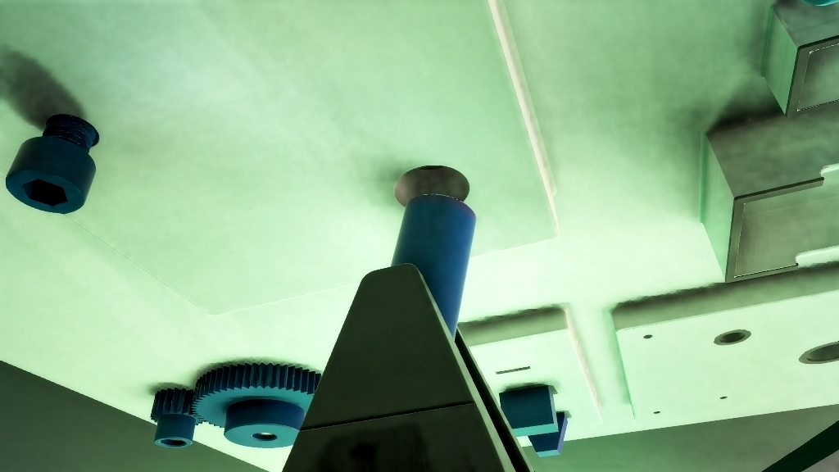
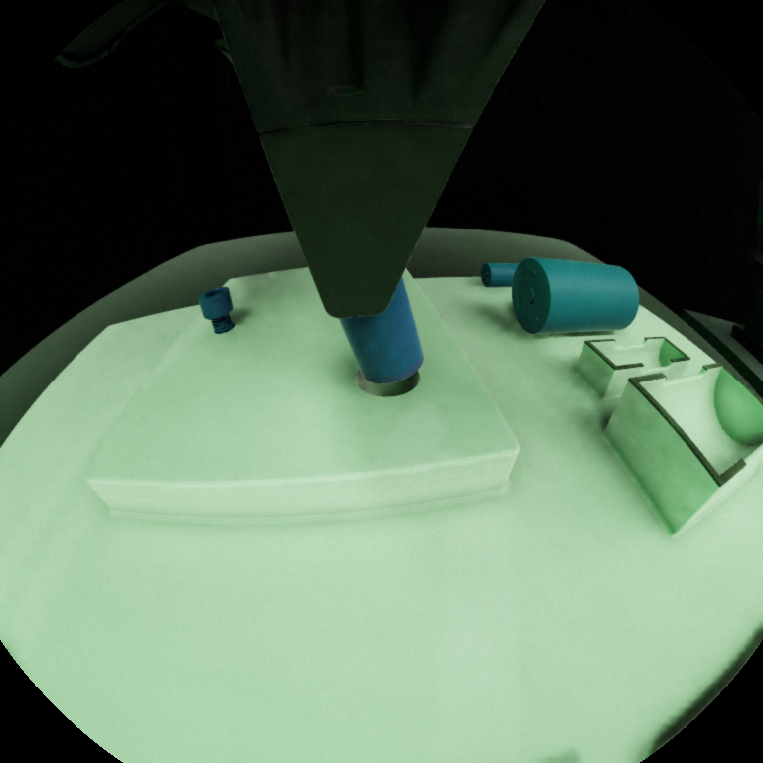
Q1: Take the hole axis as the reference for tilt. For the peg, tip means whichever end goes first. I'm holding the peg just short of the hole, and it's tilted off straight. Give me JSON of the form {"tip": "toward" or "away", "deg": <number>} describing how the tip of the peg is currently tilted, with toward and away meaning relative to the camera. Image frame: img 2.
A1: {"tip": "away", "deg": 2}
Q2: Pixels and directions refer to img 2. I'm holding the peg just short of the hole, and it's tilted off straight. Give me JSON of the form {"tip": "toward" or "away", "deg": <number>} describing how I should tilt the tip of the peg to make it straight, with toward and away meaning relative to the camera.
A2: {"tip": "toward", "deg": 2}
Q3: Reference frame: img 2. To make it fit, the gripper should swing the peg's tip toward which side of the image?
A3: Left
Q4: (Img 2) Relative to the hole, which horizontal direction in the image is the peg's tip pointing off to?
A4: Right
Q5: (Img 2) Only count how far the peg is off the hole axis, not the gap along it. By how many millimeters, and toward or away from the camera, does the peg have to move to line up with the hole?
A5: 2.1 mm away from the camera.
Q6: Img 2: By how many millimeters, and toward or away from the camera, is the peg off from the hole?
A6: 2.1 mm toward the camera.
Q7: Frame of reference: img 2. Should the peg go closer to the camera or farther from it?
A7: Farther
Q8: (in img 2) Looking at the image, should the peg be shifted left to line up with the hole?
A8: Yes
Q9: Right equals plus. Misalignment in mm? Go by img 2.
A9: 1.4 mm
